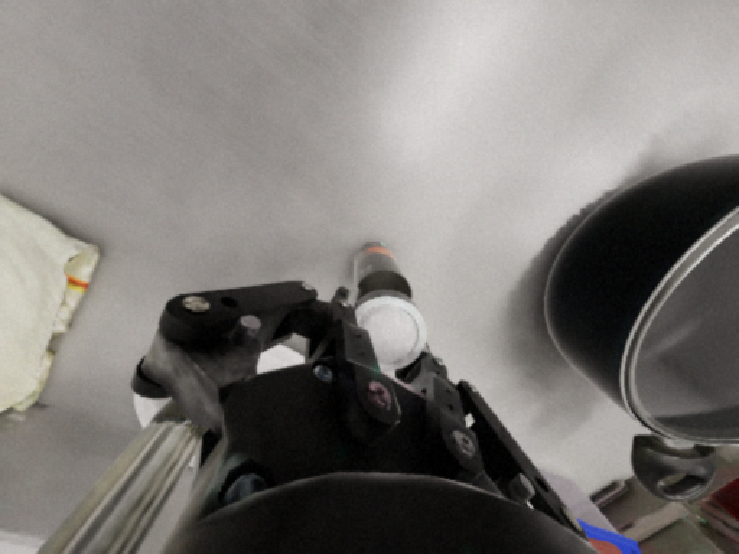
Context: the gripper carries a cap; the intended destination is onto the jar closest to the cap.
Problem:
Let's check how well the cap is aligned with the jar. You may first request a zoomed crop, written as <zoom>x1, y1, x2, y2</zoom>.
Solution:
<zoom>290, 230, 460, 400</zoom>
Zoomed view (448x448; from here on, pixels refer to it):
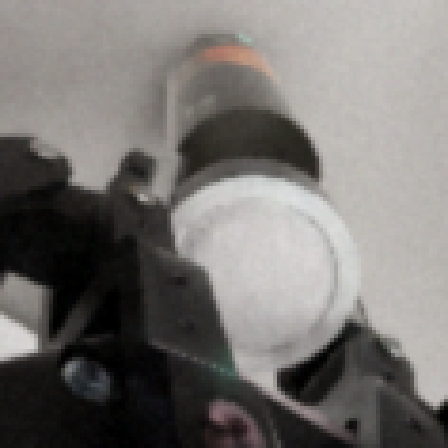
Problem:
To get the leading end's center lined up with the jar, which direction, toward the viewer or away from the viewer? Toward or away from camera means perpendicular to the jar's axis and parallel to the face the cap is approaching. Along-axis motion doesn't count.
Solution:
away
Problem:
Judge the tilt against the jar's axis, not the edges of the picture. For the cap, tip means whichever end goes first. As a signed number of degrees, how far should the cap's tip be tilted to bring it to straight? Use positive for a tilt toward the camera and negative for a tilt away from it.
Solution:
+8°
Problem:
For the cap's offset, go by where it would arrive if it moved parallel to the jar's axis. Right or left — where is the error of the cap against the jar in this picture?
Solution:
Left
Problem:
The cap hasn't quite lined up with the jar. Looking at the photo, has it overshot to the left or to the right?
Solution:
It has overshot to the left.
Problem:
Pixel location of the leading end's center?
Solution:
[249, 251]
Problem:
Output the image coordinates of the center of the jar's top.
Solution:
[245, 180]
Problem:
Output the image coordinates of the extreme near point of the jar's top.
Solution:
[228, 109]
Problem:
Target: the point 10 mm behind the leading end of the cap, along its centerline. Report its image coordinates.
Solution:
[252, 273]
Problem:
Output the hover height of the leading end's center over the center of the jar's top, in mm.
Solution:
36.8 mm
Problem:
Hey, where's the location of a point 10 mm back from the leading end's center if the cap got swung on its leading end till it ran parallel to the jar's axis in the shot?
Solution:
[255, 278]
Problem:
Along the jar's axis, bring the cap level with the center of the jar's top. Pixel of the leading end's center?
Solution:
[232, 176]
